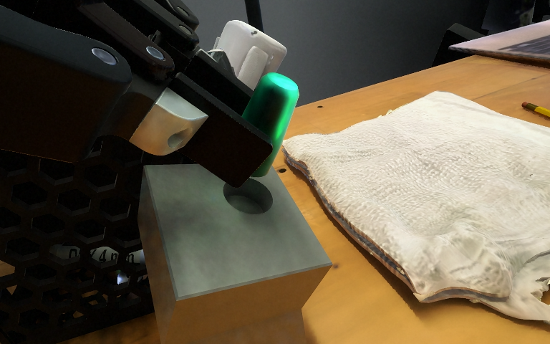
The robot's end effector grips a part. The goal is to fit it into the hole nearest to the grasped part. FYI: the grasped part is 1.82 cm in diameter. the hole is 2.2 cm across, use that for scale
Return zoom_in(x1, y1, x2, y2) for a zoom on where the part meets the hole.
zoom_in(130, 50, 360, 280)
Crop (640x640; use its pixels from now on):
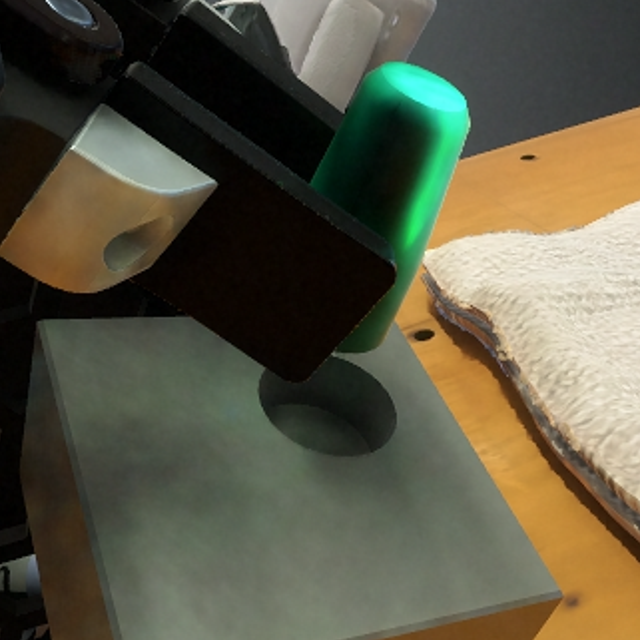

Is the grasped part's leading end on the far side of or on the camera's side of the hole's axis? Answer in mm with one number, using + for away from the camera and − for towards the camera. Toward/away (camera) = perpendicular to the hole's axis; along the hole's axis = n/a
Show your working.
Leading end at (328, 309), hole at (328, 401)
Gap along the axis ≈ 17.3 mm
Pushed straight in, it lands at (296, 398)
Its miss has a component of 7.4 px towards the camera
Scale that way ≈ 4.41 px/mm
Offset = 7.4 / 4.41 = 1.7 mm
=> -1.7

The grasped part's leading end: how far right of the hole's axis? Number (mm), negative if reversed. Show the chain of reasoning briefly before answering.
Leading end at (328, 309), hole at (328, 401)
Gap along the axis ≈ 17.3 mm
Pushed straight in, it lands at (296, 398)
Its miss has a component of 31.4 px left
Scale that way ≈ 6.69 px/mm
Offset = 31.4 / 6.69 = 4.7 mm
=> -4.7

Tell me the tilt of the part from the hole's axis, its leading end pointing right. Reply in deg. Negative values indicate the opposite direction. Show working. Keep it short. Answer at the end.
Leading end at (328, 309)
30 mm back along its center line: (414, 121)
If it were straight, that would be at (396, 116)
The difference has a component of 19.3 px right
At about 8.38 px/mm, that's 19.3 / 8.38 = 2.3 mm
Its tail end leans asin(2.3 / 30) = 4° that way, so its leading end points left
=> -4

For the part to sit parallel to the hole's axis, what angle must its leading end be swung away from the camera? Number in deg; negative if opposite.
1

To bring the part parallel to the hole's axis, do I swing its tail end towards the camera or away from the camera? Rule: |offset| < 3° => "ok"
ok

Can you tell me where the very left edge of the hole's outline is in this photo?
(259, 376)

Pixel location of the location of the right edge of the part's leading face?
(386, 335)

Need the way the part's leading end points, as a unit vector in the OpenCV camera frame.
[-0.39, 0.73, 0.56]
